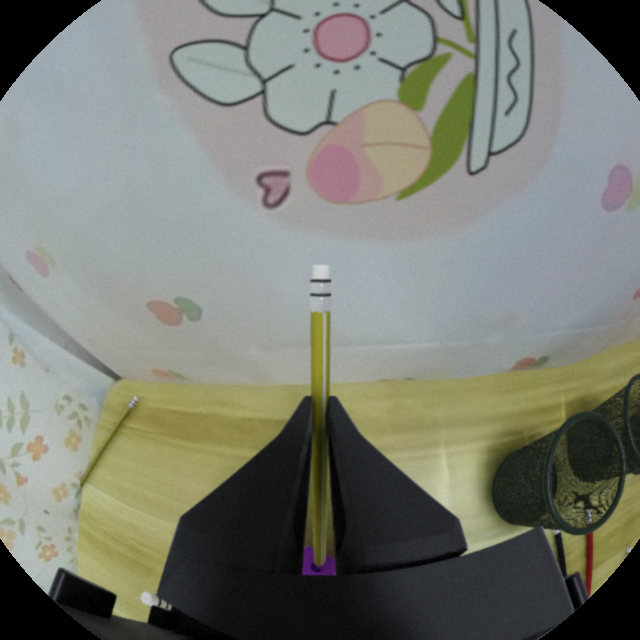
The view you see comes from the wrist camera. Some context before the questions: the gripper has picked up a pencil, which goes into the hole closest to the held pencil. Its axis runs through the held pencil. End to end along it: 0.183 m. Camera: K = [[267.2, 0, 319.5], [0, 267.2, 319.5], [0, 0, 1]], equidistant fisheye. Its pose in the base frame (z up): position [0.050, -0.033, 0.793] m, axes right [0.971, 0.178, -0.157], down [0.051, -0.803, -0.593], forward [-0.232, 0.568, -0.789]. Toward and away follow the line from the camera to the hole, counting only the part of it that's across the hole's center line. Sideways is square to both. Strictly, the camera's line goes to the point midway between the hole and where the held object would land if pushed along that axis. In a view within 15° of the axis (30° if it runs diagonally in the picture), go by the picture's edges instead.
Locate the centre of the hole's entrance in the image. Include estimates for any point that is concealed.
(316, 566)
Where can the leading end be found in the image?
(319, 561)
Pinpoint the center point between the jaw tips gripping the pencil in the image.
(320, 406)
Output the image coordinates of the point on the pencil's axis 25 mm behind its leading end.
(319, 543)
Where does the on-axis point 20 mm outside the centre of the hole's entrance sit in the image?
(313, 560)
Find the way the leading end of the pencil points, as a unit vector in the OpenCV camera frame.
[0.00, 0.99, 0.15]
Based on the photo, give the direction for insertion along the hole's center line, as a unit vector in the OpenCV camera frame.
[0.11, 0.91, 0.39]
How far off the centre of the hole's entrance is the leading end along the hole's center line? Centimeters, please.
Hard to tell at this size: about 0.30 to 2.50 cm. A closer look would help.
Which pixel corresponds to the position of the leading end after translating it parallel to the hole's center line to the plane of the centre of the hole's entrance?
(321, 566)
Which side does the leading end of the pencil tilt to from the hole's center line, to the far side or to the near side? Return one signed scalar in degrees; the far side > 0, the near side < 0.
-11
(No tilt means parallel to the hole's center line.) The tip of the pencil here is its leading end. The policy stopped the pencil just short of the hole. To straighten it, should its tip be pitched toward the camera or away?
Its tip should be pitched away from the camera.
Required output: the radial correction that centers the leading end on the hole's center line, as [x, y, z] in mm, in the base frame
[-3.3, -1.3, 0.5]
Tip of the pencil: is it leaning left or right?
Left.
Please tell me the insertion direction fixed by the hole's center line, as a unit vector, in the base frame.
[0.06, -0.49, -0.87]
